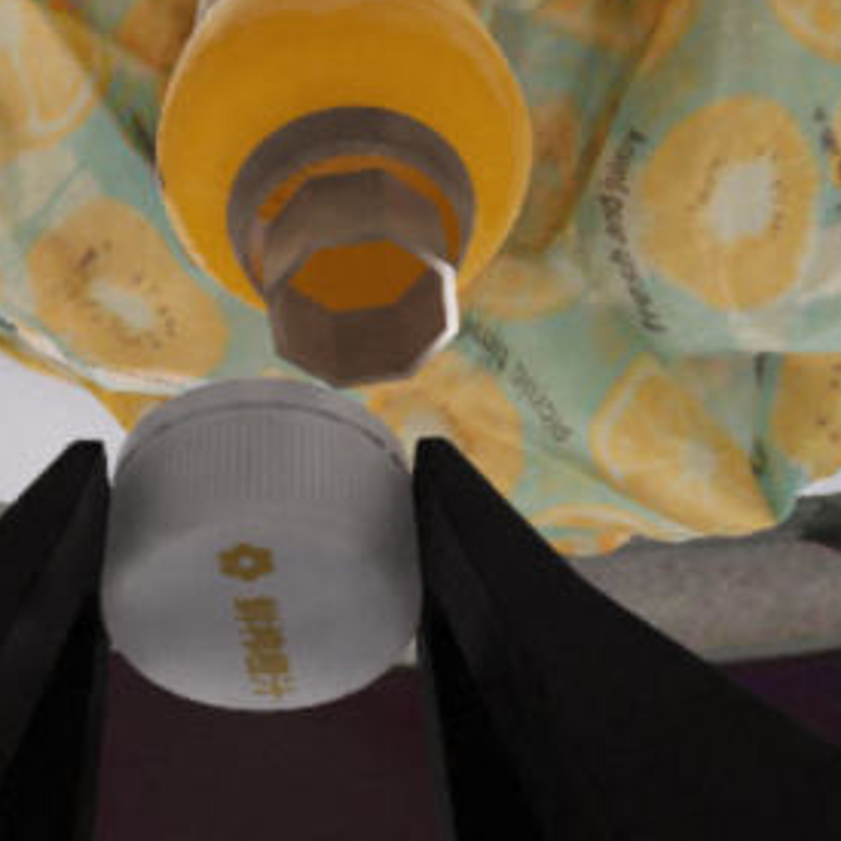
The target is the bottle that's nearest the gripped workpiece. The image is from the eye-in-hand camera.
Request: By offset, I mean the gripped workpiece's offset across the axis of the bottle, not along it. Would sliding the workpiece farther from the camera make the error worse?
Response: No

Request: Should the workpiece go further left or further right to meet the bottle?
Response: right

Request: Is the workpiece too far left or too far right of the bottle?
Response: left
